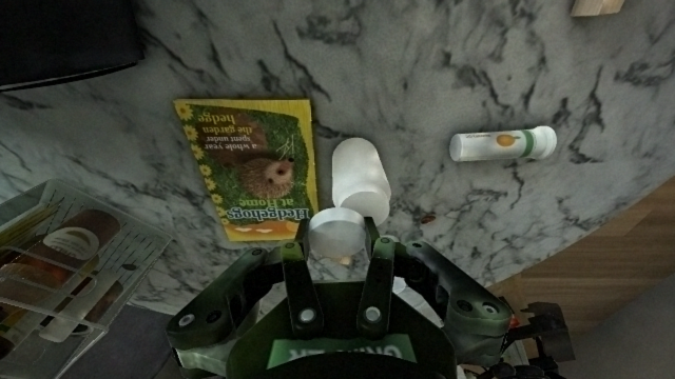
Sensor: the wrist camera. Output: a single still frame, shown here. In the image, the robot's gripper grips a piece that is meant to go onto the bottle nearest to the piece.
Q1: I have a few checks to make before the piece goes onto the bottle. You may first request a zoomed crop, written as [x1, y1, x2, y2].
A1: [270, 150, 440, 320]
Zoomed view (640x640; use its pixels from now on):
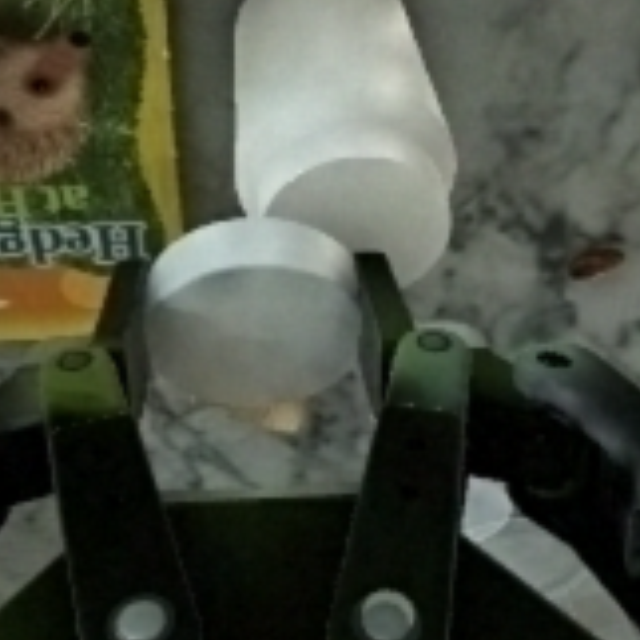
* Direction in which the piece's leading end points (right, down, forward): [-0.03, -0.63, 0.77]
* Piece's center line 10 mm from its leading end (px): (255,331)
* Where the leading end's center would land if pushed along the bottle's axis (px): (253,278)
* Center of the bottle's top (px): (355,233)
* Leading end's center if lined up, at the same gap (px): (358,248)
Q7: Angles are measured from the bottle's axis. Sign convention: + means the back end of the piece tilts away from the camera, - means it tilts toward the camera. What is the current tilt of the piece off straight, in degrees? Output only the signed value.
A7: +4
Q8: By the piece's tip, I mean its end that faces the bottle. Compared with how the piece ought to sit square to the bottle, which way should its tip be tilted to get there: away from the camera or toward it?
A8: Away from the camera
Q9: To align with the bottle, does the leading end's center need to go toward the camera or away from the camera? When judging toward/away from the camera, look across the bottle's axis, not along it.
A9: Toward
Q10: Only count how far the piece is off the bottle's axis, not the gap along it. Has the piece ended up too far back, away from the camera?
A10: Yes
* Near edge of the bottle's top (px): (351,156)
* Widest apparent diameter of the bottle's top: 193 px
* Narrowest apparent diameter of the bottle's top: 143 px
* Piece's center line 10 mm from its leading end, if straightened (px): (254,328)
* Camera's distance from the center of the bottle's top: 18.5 cm
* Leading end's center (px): (253,294)
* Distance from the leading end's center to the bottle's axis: 25.5 mm
